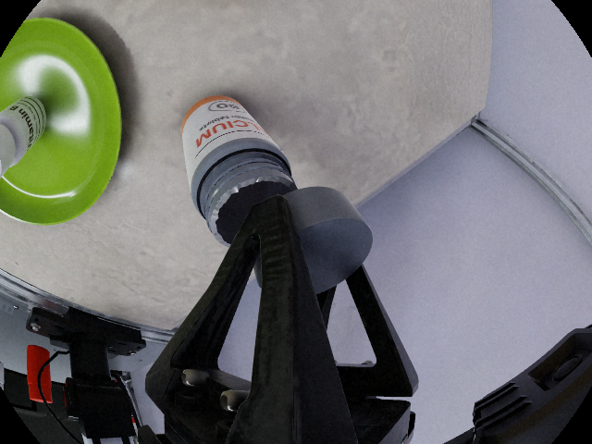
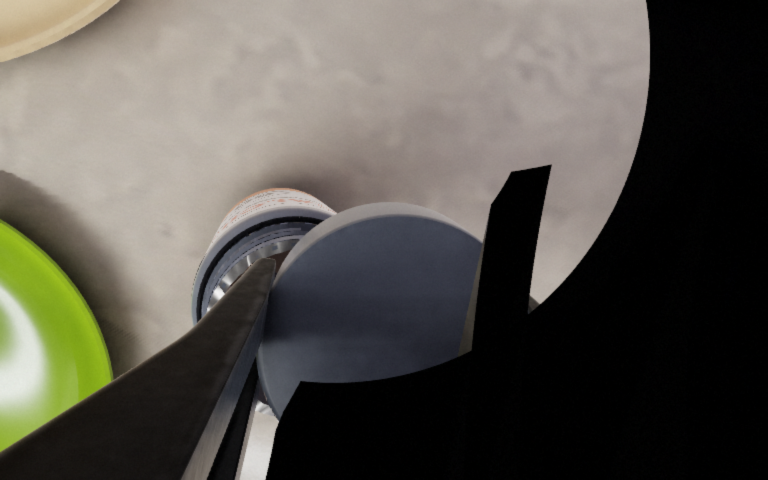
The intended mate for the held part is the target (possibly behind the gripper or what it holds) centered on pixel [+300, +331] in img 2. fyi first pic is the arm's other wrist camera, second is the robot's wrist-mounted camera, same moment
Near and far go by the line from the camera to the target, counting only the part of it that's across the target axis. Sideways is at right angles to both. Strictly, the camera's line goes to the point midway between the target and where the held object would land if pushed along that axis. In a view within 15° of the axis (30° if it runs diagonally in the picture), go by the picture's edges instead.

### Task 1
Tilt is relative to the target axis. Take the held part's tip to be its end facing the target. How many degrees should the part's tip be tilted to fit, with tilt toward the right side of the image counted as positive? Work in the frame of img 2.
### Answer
-8°
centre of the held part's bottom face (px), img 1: (302, 233)
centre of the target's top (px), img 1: (258, 217)
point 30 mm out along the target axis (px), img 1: (288, 275)
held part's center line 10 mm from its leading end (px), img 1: (311, 251)
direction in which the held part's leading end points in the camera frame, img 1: [-0.33, -0.66, 0.68]
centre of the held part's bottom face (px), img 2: (387, 320)
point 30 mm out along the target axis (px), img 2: (314, 386)
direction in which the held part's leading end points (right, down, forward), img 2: [-0.09, -0.17, 0.98]
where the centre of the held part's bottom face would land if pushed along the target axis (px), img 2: (377, 307)
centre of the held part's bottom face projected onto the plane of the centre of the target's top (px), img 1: (292, 218)
